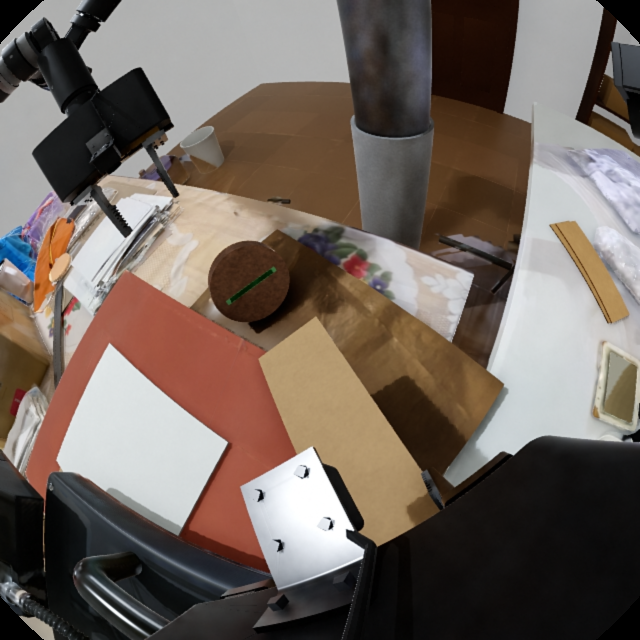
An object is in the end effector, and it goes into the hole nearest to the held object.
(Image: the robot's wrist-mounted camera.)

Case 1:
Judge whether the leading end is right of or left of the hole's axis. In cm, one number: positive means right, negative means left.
-0.18

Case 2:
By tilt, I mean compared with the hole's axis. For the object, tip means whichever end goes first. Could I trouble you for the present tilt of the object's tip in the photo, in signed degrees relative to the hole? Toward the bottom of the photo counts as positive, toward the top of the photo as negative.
-8°

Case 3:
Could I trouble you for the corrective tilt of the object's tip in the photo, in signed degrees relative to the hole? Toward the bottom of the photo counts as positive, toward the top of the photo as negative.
+8°

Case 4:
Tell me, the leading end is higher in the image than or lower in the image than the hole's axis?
Higher

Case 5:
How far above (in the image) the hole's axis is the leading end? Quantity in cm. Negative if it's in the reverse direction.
0.54

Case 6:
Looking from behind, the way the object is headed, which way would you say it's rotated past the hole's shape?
Counterclockwise.

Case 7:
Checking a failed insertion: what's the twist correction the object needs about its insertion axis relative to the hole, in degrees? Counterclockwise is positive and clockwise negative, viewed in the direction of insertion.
-5°

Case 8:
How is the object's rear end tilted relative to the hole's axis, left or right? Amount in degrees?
Left, 2 degrees

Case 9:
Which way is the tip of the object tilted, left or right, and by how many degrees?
Right, 2 degrees
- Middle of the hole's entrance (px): [251, 285]
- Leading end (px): [287, 338]
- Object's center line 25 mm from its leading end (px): [297, 358]
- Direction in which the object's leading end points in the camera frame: [-0.40, -0.58, 0.71]
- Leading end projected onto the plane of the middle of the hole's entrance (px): [249, 282]
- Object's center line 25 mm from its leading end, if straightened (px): [298, 355]
